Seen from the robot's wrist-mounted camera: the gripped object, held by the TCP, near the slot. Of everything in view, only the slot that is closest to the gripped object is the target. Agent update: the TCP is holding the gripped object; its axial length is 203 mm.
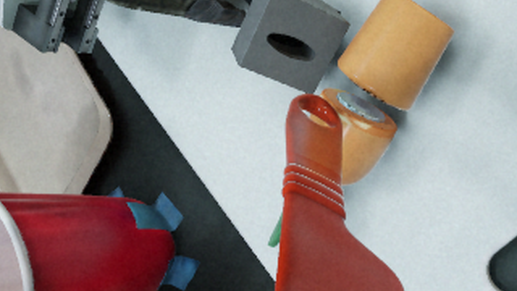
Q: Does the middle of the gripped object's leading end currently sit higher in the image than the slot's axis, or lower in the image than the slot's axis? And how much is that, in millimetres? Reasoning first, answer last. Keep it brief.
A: Leading end at x=314, y=102, slot at x=291, y=47
Gap along the axis ≈ 33.4 mm
Pushed straight in, it lands at x=294, y=70
Its miss has a component of 23.2 px down in the image
Scale that way ≈ 2.15 px/mm
Offset = 23.2 / 2.15 = 10.8 mm
Answer: lower, 10.8 mm
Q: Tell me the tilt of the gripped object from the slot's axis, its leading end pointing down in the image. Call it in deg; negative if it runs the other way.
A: 3
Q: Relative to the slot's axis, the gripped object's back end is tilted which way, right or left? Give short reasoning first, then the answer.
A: Leading end at x=314, y=102
50 mm back along its center line: x=319, y=163
If it were straight, that would be at x=355, y=166
The difference has a component of 35.6 px left
At about 2.9 px/mm, that's 35.6 / 2.9 = 12.3 mm
Its back end leans asin(12.3 / 50) = 14° that way, so its leading end points right
Answer: left
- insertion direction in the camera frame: [-0.30, -0.58, 0.76]
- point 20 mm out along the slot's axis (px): x=303, y=64
